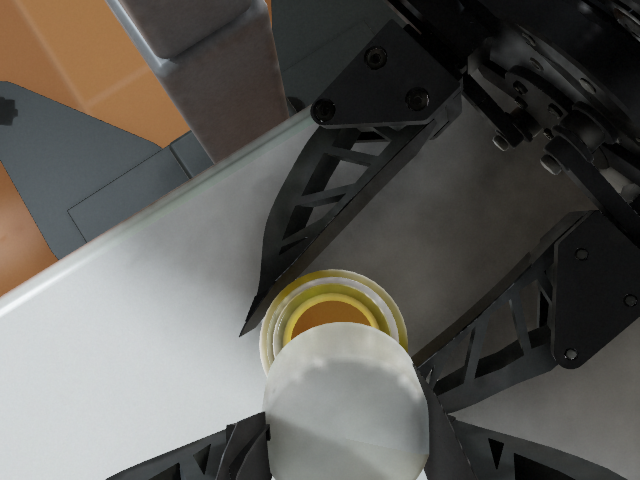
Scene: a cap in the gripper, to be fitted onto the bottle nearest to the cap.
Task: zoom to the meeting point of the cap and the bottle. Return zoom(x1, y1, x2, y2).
zoom(230, 190, 520, 480)
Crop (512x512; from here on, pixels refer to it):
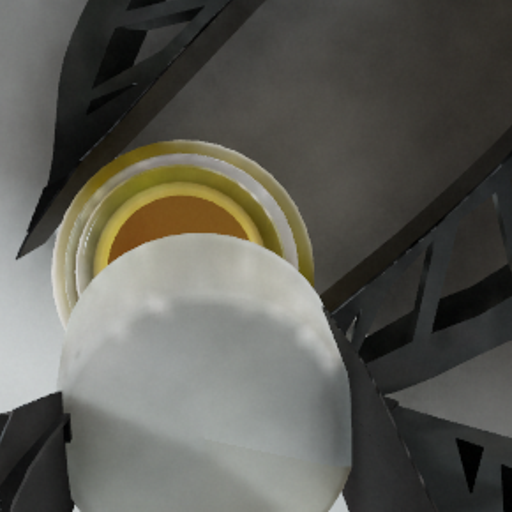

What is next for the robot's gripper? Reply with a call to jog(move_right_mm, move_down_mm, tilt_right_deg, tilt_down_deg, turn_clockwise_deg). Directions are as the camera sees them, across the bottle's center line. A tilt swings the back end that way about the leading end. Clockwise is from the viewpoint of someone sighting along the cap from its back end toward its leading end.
jog(-1.5, -9.8, -2, -22, 0)
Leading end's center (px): (198, 361)
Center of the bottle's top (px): (185, 274)
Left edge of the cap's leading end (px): (61, 363)

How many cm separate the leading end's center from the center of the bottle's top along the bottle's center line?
Can't tell exactly when looking along the axis: roughly 0.00 to 1.50 cm. A side view would help.
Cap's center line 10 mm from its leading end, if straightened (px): (199, 369)
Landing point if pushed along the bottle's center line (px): (198, 355)
